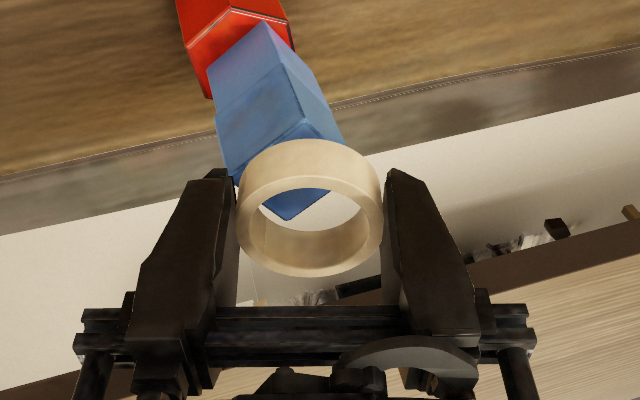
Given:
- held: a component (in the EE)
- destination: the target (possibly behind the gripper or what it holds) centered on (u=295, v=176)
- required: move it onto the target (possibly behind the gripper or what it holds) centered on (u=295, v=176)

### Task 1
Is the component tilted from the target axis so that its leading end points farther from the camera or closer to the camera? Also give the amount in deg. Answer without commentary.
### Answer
farther, 5 deg
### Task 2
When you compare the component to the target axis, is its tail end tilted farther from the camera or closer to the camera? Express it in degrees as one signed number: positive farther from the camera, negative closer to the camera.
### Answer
-5
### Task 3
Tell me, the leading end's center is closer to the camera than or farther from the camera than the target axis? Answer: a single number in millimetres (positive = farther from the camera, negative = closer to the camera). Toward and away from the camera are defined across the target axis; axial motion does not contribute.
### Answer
1
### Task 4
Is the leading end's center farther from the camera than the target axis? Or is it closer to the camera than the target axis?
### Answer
farther
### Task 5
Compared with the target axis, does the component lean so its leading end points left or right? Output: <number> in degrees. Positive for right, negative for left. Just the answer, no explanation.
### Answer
14
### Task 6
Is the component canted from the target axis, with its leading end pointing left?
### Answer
no
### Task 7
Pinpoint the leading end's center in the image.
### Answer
[309, 192]
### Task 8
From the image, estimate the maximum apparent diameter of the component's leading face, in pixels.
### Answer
141 px
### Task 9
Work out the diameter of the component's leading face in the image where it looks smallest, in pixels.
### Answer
102 px
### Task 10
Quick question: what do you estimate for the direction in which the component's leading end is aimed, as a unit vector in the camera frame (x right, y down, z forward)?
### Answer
[-0.01, -0.70, 0.71]
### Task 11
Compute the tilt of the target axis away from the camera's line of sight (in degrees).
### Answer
45 deg
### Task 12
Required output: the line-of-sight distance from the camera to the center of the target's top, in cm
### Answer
17.1 cm
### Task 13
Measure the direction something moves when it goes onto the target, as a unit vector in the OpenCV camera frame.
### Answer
[-0.26, -0.69, 0.67]
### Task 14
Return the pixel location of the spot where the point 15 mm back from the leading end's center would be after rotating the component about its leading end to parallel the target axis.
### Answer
[323, 230]
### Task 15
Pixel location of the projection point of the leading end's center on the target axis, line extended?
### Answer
[301, 193]
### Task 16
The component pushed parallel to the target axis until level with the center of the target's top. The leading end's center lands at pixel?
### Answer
[303, 175]
